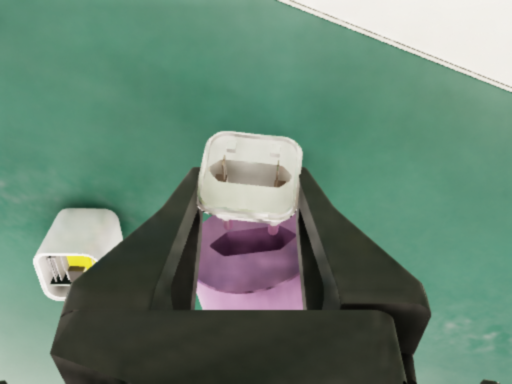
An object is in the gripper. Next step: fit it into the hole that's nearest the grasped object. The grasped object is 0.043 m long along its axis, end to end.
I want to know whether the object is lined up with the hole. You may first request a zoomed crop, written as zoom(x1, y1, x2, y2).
zoom(150, 90, 350, 290)
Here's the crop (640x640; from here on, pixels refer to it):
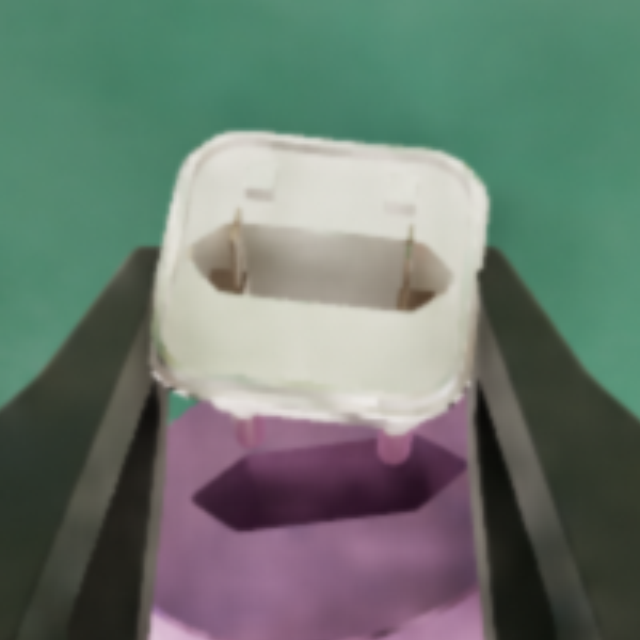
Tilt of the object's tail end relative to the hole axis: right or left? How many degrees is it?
6° right
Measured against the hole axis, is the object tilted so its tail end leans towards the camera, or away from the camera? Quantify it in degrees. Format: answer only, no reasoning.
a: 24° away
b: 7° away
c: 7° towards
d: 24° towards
d
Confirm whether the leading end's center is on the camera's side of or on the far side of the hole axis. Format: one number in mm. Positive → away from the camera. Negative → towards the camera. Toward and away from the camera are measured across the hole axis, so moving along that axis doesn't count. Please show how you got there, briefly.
Leading end at (321, 449), hole at (328, 481)
Gap along the axis ≈ 4.8 mm
Pushed straight in, it lands at (329, 477)
Its miss has a component of 3.5 px away from the camera
Scale that way ≈ 5.14 px/mm
Offset = 3.5 / 5.14 = 0.7 mm
=> +0.7
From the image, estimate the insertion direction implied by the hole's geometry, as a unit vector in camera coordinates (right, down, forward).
[0.19, 0.80, 0.57]
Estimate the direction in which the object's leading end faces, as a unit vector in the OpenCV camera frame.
[0.00, 0.53, 0.85]
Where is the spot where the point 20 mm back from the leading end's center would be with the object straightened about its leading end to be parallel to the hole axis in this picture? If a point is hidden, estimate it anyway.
(289, 319)
